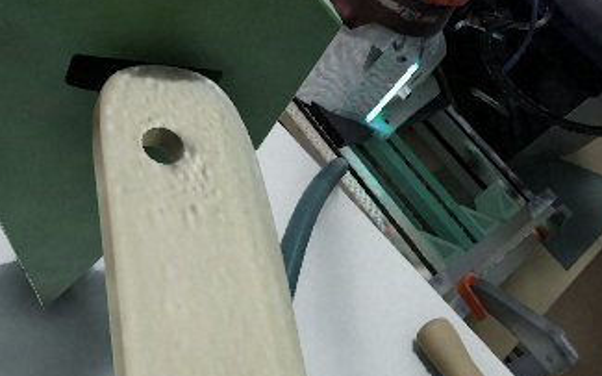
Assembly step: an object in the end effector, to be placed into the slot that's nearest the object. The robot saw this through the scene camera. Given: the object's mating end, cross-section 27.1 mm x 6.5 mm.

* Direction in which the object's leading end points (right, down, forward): [-0.23, -0.81, 0.55]
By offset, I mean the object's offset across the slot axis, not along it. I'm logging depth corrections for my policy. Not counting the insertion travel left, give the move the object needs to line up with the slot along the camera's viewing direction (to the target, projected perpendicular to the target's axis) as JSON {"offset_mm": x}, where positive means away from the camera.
{"offset_mm": 2.6}
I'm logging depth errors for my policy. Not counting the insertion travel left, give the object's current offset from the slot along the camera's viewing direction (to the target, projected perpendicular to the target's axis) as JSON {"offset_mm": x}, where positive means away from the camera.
{"offset_mm": -2.6}
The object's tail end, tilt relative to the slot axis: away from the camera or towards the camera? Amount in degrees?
4.2° away
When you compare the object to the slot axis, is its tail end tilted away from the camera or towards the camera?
Away
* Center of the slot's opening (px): (146, 79)
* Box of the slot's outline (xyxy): [65, 55, 222, 98]
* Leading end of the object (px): (162, 74)
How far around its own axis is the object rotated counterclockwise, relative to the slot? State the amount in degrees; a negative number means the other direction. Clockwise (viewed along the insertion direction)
+0.7
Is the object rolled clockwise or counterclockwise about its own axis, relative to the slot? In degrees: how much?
0.7° counterclockwise
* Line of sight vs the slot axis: 47.4°
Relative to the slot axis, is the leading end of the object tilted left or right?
Right
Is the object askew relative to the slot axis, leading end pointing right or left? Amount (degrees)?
4.6° right
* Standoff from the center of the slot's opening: 2.0 mm
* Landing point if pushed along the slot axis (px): (160, 66)
